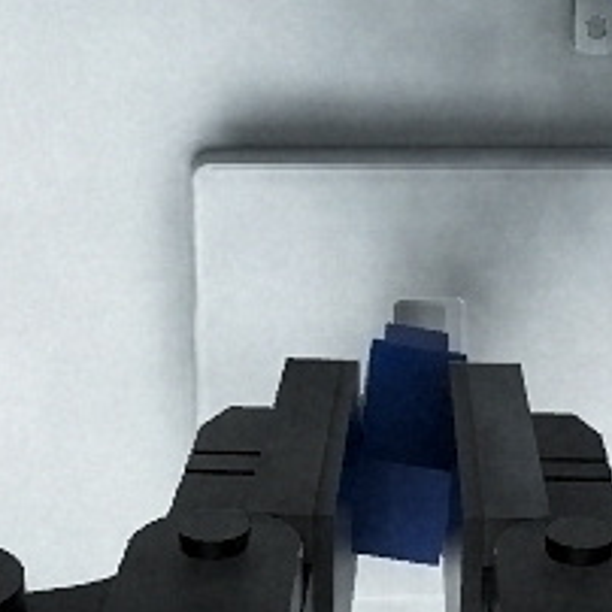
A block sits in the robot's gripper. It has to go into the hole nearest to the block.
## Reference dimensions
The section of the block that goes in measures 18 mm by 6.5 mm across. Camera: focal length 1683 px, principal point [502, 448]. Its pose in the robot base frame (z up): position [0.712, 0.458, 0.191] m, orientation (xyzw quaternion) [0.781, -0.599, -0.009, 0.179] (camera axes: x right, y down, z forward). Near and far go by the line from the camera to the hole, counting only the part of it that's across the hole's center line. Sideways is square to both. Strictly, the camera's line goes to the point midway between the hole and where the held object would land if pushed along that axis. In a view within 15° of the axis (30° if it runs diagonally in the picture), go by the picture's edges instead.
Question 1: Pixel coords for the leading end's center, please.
[402, 408]

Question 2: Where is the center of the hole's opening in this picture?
[428, 387]

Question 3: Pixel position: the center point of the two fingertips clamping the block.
[401, 485]

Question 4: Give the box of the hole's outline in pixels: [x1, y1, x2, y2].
[393, 299, 463, 473]

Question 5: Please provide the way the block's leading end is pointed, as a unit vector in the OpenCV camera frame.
[-0.04, -0.39, 0.92]

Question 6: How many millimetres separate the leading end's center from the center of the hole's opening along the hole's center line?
8.6 mm

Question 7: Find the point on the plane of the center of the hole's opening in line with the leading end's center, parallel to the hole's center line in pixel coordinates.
[391, 386]

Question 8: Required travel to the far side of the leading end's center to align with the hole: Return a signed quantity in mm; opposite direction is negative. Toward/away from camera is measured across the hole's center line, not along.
2.2

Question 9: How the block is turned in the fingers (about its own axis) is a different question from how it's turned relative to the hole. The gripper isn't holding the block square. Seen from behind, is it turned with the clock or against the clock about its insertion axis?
It's turned with the clock.

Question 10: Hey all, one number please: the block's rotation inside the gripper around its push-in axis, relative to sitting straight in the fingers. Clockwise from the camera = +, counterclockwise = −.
9°

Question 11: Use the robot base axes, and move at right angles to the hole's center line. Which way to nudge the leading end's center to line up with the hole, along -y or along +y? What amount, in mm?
4.0 mm -y

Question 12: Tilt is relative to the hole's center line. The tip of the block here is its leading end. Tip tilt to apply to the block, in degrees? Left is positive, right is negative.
+11°

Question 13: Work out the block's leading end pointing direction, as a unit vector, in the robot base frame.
[0.14, -0.12, -0.98]

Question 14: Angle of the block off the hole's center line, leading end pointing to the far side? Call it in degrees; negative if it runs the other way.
-1

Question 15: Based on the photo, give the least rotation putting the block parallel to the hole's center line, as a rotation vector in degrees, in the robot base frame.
[7, 8, 0]

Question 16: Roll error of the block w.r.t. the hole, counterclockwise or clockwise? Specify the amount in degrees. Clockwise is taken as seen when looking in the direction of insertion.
9° clockwise

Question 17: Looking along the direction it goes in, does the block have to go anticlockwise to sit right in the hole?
Yes

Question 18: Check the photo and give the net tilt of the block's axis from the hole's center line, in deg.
11

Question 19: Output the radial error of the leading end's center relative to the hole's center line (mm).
4.1
